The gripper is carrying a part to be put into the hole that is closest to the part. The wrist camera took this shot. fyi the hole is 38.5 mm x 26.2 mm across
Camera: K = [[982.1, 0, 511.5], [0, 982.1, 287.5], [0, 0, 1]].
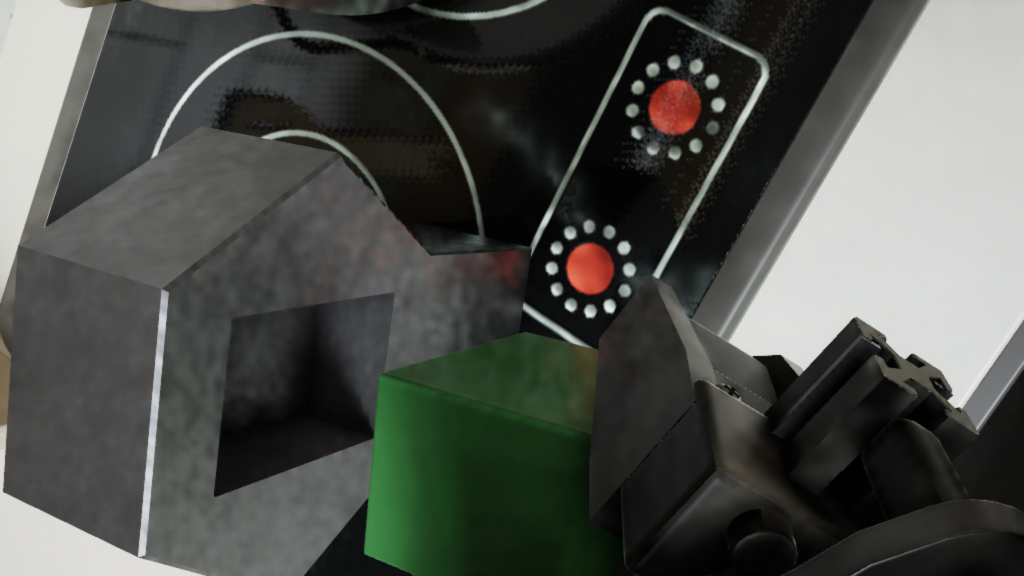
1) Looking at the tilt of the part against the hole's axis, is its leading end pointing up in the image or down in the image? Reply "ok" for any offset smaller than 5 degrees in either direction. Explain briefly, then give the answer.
Leading end at (451, 432)
20 mm back along its center line: (569, 470)
If it were straight, that would be at (571, 472)
The difference has a component of 1.6 px up in the image
At about 7.29 px/mm, that's 1.6 / 7.29 = 0.2 mm
Its rear end leans asin(0.2 / 20) = 1° that way, so its leading end points down in the image
=> ok
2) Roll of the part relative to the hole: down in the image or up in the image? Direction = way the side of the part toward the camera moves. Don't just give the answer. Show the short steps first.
Across its leading end, its midline runs from (443, 512) to (459, 349)
Matched to the hole, that would run from (441, 513) to (460, 349)
So it's rolled about 2° down in the image
=> Down
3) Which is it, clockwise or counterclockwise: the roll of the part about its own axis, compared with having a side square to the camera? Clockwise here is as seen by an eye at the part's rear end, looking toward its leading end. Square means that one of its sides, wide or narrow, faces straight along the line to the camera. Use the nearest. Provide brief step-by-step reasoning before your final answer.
Across its leading end, its midline runs from (443, 512) to (459, 349)
Square to the camera, that would run from (424, 516) to (477, 350)
So it's rolled about 23° counterclockwise
=> Counterclockwise
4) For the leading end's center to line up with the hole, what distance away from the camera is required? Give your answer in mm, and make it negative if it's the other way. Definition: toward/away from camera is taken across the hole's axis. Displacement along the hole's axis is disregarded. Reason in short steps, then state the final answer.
Leading end at (451, 432), hole at (312, 385)
Gap along the axis ≈ 23.4 mm
Pushed straight in, it lands at (327, 391)
Its miss has a component of 15.7 px farther from the camera
Scale that way ≈ 3.74 px/mm
Offset = 15.7 / 3.74 = 4.2 mm
=> -4.2
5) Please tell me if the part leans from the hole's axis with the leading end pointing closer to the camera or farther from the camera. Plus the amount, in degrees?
Farther, 3 degrees
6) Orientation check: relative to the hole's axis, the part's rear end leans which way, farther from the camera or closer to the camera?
Closer
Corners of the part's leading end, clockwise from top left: (377, 372), (525, 330), (508, 478), (361, 554)
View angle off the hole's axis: 54 degrees
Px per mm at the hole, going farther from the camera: 3.8
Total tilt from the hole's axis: 3 degrees
